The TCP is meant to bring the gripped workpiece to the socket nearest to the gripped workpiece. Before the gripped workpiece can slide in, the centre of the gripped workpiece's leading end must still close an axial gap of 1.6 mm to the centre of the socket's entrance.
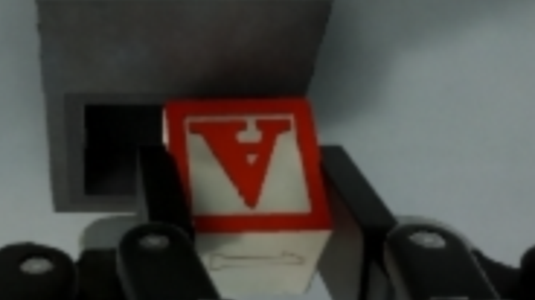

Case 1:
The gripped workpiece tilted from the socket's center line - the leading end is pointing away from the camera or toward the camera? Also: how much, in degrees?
5° toward

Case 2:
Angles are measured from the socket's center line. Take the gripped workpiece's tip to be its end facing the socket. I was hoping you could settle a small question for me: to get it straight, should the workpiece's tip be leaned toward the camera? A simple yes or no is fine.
No

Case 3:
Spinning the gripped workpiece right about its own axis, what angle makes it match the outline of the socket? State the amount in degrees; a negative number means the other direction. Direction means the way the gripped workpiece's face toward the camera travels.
2

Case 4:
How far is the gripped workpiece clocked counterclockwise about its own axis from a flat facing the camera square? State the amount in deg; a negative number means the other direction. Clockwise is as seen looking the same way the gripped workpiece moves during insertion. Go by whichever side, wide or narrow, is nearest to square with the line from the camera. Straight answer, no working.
-9

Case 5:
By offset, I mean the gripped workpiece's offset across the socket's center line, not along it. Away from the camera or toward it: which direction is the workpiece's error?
Toward the camera.

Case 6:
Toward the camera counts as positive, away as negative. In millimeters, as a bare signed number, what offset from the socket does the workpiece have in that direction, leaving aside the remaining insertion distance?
6.0

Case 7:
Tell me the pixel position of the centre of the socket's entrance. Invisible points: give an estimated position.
(160, 153)

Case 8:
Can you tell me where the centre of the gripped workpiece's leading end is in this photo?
(229, 137)

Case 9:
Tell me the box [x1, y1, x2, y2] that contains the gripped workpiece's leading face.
[160, 95, 309, 173]

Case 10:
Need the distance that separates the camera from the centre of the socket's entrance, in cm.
19.0 cm

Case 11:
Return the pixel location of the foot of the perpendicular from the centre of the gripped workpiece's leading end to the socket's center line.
(161, 159)

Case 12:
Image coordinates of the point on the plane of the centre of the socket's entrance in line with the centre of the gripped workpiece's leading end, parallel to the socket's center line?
(229, 131)
